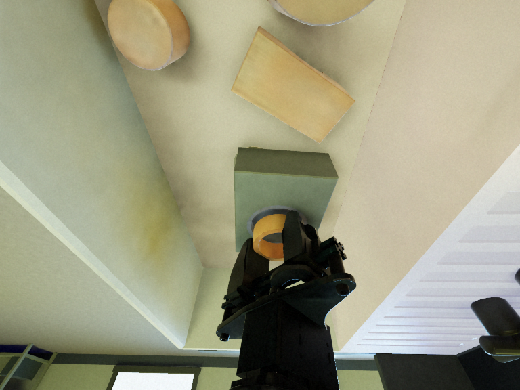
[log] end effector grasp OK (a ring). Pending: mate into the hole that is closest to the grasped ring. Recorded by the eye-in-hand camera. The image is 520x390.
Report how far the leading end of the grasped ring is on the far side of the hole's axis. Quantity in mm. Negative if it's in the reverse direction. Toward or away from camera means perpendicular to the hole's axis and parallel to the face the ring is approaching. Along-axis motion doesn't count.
2.6
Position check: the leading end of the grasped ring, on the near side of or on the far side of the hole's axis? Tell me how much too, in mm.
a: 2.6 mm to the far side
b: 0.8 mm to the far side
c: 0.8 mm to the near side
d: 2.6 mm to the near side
a
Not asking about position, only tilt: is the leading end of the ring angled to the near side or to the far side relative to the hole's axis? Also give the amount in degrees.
3° to the far side
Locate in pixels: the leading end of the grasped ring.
(277, 231)
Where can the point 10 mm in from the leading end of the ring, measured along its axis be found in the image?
(278, 240)
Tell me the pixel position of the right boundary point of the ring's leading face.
(301, 230)
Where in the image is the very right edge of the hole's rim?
(303, 225)
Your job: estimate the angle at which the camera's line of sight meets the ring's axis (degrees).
49
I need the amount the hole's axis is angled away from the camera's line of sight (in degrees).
50
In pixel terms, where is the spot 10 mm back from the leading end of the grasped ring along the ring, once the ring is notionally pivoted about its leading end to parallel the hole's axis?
(278, 241)
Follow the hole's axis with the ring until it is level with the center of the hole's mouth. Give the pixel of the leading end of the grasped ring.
(277, 228)
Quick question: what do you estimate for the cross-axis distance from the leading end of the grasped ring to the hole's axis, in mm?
2.6
